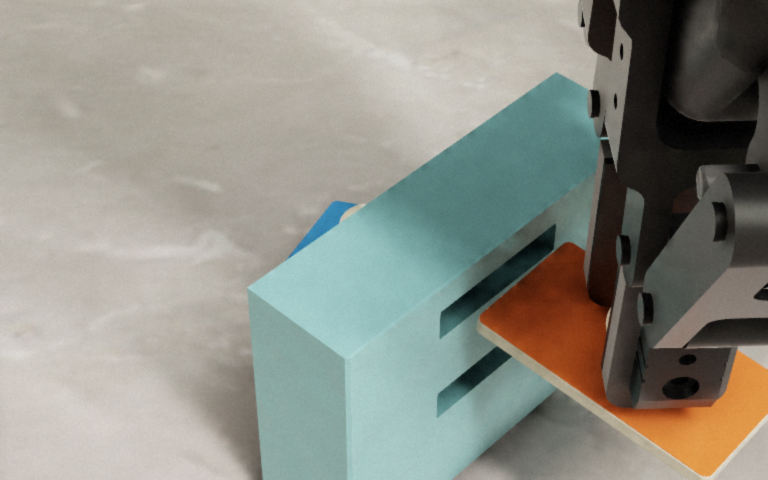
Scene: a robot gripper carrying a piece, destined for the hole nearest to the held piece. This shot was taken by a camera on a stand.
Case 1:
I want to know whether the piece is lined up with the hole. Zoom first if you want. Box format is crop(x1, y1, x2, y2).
crop(298, 10, 768, 480)
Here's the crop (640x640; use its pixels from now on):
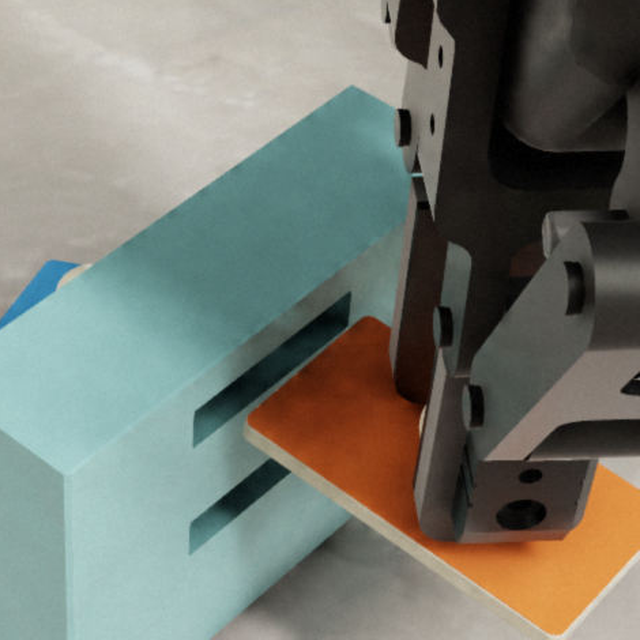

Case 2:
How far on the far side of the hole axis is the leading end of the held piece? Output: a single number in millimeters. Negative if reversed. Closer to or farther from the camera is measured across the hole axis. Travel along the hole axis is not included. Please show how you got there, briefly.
Leading end at [304, 371], hole at [273, 367]
Gap along the axis ≈ 2.9 mm
Pushed straight in, it lands at [288, 361]
Its miss has a component of 9.2 px to the far side
Scale that way ≈ 3.0 px/mm
Offset = 9.2 / 3.0 = 3.1 mm
Answer: 3.1

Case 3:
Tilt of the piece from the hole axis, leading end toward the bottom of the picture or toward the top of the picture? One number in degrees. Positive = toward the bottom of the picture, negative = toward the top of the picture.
-1

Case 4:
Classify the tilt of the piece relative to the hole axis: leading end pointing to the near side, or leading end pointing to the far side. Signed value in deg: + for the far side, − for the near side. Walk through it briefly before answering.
Leading end at [304, 371]
50 mm back along its center line: [595, 568]
If it were straight, that would be at [591, 557]
The difference has a component of 11.2 px to the far side
At about 2.13 px/mm, that's 11.2 / 2.13 = 5.3 mm
Its back end leans asin(5.3 / 50) = 6° that way, so its leading end points to the near side
Answer: -6
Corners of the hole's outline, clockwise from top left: [193, 412], [351, 289], [348, 326], [192, 449]
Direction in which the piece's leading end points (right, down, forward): [-0.75, -0.52, 0.40]
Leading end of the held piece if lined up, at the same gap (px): [289, 377]
